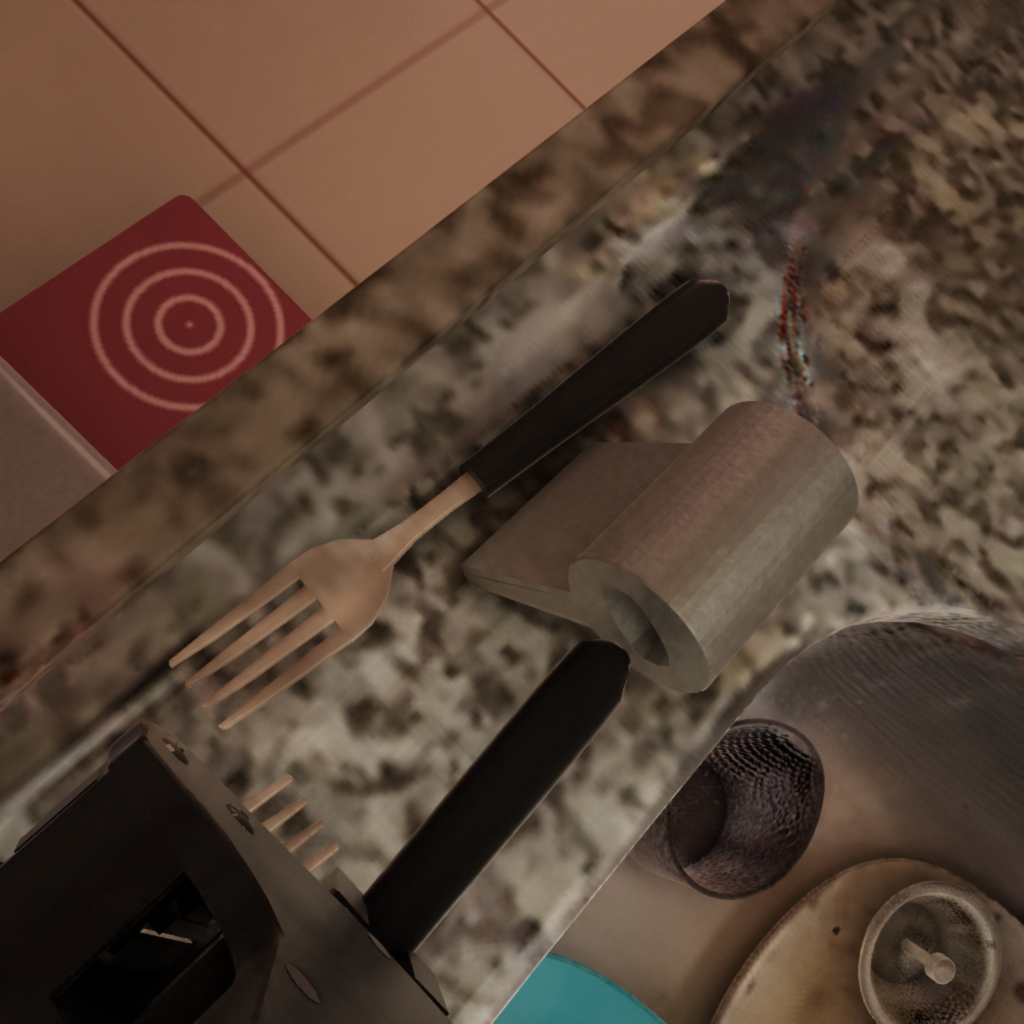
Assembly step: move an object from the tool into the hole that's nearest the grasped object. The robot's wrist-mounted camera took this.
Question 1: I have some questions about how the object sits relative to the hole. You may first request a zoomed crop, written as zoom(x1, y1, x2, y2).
zoom(490, 570, 810, 890)
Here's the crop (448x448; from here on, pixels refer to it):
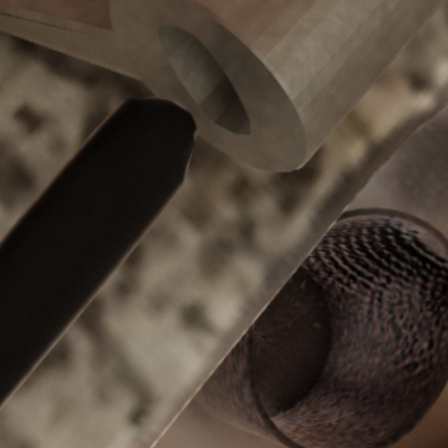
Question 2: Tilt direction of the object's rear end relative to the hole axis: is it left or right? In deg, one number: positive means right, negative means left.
2
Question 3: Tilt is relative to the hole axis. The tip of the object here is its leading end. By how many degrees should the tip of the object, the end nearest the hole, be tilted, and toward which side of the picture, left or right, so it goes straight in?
2° to the right
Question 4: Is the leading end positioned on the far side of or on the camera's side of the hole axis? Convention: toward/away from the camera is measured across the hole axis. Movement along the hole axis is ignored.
far side
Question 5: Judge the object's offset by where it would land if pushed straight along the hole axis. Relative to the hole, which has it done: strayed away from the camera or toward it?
away
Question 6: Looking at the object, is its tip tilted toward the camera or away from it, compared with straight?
away
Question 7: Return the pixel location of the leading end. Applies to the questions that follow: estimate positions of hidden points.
[172, 119]
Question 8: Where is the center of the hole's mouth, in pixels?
[204, 80]
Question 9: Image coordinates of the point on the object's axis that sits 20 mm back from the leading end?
[98, 208]
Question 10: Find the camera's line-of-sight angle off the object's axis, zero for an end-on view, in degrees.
54
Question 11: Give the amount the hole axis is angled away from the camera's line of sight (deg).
67
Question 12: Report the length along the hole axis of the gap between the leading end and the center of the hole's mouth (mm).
5
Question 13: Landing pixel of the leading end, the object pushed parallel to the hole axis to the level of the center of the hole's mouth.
[194, 96]
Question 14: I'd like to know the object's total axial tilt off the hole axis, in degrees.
15
